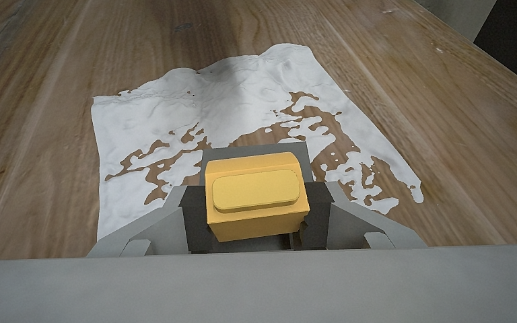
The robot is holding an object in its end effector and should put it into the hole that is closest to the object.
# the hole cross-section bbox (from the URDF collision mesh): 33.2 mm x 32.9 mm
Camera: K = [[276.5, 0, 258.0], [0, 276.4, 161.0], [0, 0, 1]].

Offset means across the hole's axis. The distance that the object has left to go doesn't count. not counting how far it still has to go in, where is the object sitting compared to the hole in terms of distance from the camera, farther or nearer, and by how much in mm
farther, 4 mm
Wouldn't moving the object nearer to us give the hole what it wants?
Yes
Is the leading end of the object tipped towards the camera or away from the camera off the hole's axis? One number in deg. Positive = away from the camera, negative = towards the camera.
12
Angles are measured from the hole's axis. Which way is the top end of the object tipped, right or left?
It's tipped right.
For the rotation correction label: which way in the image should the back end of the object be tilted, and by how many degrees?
Left, 2°
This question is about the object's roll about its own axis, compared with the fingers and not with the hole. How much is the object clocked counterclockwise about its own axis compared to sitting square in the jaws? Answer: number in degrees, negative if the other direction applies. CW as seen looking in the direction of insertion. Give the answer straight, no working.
6
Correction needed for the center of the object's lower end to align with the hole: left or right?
Left
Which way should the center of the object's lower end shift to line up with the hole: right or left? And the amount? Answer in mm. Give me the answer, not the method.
Left, 2 mm
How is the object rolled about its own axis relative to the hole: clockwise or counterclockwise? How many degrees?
Counterclockwise, 5°
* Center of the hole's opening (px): [250, 213]
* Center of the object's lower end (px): [253, 199]
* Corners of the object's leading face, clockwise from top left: [214, 170], [284, 162], [297, 231], [218, 242]
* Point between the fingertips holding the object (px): [256, 198]
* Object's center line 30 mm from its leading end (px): [252, 169]
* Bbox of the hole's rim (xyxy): [208, 178, 294, 254]
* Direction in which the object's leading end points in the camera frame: [0.00, 0.46, 0.89]
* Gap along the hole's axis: 4 mm
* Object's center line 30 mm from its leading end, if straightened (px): [246, 154]
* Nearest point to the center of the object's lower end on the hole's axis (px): [249, 209]
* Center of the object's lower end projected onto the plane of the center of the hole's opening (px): [254, 204]
